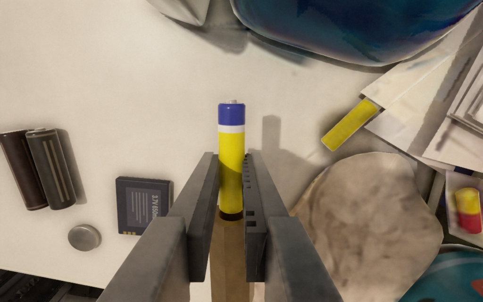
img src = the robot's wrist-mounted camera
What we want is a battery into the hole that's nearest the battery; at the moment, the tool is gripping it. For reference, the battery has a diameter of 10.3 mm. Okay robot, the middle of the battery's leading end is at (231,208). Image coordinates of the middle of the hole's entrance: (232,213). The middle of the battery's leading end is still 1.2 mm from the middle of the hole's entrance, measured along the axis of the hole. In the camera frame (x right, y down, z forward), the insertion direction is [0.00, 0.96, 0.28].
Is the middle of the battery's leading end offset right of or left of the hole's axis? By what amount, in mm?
0.2 mm left

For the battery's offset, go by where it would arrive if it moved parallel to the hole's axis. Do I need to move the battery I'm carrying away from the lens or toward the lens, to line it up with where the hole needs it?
I need to move it toward the lens.

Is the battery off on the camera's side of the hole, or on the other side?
the other side

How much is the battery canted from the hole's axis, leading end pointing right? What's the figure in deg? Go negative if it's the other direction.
-1

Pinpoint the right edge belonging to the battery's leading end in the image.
(244,208)

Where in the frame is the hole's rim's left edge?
(218,214)

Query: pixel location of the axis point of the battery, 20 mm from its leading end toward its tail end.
(231,162)

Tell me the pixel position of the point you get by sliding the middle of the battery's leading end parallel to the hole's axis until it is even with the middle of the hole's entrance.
(231,211)

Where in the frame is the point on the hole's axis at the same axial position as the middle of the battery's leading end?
(232,211)
